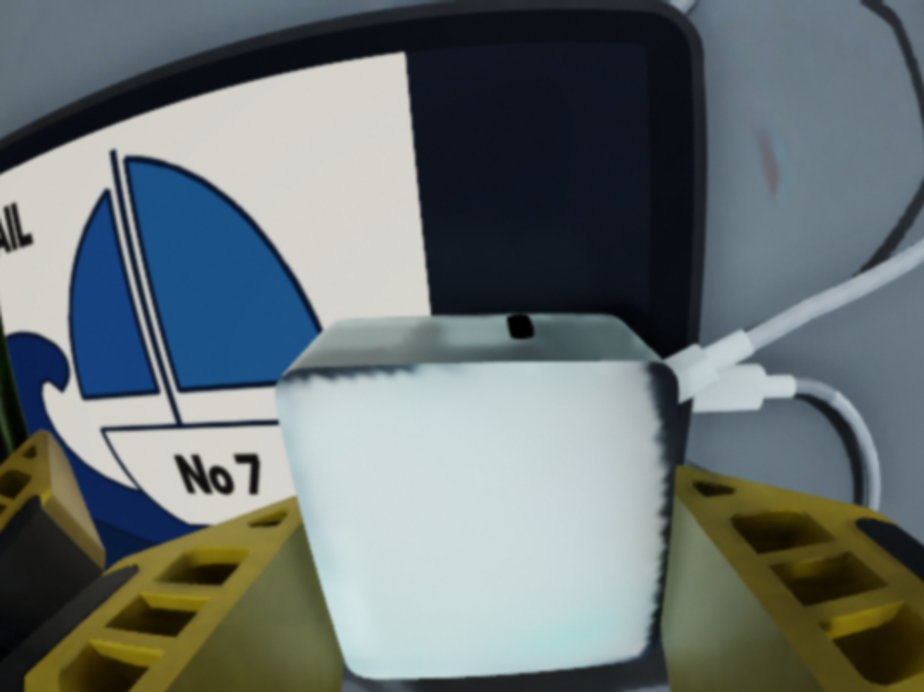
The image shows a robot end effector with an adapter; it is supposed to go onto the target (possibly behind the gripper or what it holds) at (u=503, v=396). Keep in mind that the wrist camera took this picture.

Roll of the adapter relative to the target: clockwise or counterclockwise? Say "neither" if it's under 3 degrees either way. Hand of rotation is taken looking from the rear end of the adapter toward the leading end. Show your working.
Across its leading end, its midline runs from [343, 472] to [633, 451]
Matched to the target, that would run from [344, 474] to [634, 449]
So it's rolled about 1° clockwise
Final answer: neither

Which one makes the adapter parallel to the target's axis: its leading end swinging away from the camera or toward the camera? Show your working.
If it were straight, the adapter would be seen about 33° from end-on
It's seen about 29° from end-on
Its rear end leans 33 - 29 = 4° toward the camera, so its leading end points away from the camera
Final answer: Toward

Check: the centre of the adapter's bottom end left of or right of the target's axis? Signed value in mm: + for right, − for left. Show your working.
Leading end at [489, 463], target at [503, 396]
Gap along the axis ≈ 25.4 mm
Pushed straight on, it lands at [490, 398]
Its miss has a component of 12.5 px left
Scale that way ≈ 4.65 px/mm
Offset = 12.5 / 4.65 = 2.7 mm
Final answer: -2.7

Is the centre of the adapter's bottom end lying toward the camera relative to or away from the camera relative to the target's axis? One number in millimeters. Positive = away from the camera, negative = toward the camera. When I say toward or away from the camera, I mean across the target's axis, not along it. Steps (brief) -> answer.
Leading end at [489, 463], target at [503, 396]
Gap along the axis ≈ 25.4 mm
Pushed straight on, it lands at [490, 398]
Its miss has a component of 2.4 px away from the camera
Scale that way ≈ 4.16 px/mm
Offset = 2.4 / 4.16 = 0.6 mm
Final answer: 0.6

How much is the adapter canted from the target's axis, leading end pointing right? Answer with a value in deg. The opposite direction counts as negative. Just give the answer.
-3

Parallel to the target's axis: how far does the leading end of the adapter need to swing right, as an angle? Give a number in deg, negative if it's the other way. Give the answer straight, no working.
3
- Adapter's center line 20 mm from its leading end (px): [494, 530]
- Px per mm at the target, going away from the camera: 4.2
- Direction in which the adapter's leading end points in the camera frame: [-0.01, -0.40, 0.91]
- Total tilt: 5 degrees
